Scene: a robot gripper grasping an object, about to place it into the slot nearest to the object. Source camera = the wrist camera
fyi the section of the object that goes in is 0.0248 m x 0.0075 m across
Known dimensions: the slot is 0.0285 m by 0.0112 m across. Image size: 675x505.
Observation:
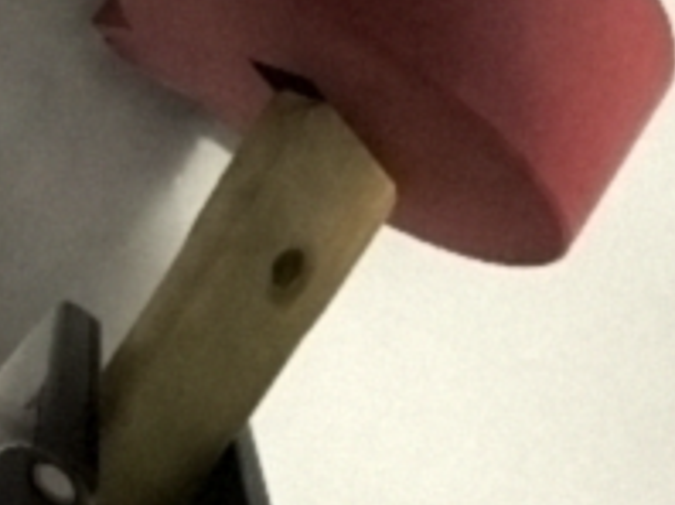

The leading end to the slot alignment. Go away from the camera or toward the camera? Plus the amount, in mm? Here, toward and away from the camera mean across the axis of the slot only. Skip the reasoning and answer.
2 mm away
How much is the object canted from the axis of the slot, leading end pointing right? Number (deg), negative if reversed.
-1.1
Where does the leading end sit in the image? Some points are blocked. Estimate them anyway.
(345, 138)
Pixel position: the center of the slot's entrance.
(324, 126)
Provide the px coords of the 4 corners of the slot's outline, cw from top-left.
(246, 57), (310, 78), (396, 189), (336, 166)
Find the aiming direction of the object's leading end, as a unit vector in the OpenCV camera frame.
[0.54, -0.83, 0.11]
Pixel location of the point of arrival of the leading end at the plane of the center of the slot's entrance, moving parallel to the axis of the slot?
(346, 136)
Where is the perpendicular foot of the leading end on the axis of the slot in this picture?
(323, 128)
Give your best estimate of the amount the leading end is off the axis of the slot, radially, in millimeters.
4
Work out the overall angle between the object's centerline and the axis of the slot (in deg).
1.3
